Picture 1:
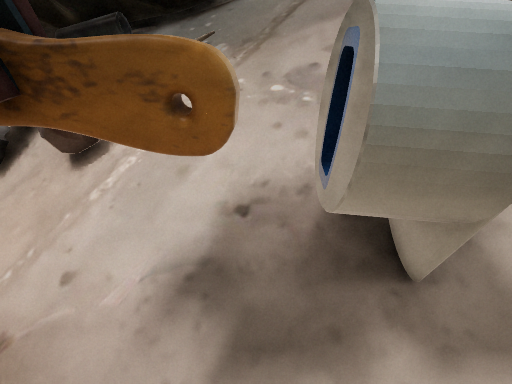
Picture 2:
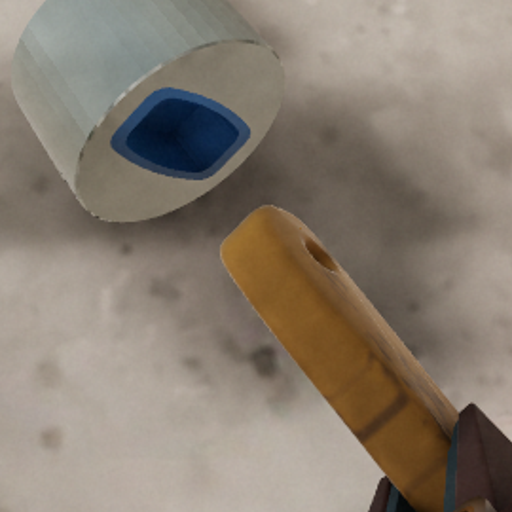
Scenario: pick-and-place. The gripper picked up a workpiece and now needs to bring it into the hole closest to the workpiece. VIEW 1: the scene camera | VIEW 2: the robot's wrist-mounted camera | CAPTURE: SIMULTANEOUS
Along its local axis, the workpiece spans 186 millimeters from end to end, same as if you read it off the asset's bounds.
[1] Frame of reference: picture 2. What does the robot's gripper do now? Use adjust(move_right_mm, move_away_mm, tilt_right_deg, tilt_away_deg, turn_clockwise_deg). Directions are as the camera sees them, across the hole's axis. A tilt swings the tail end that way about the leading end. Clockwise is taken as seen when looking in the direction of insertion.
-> adjust(0.0, 0.2, 0, 3, 0)
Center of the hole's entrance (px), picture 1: (334, 115)
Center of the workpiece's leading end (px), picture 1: (237, 107)
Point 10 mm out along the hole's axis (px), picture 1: (303, 113)
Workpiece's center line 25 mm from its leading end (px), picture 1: (162, 98)
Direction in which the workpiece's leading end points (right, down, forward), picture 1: [0.99, 0.12, -0.01]
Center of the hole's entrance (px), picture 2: (185, 138)
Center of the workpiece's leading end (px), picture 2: (255, 227)
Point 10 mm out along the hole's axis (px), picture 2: (206, 164)
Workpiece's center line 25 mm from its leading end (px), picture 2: (315, 304)
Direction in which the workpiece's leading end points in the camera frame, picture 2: [-0.58, -0.70, 0.42]
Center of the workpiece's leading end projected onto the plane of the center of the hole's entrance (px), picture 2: (185, 137)
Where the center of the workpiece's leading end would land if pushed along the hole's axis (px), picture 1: (334, 114)
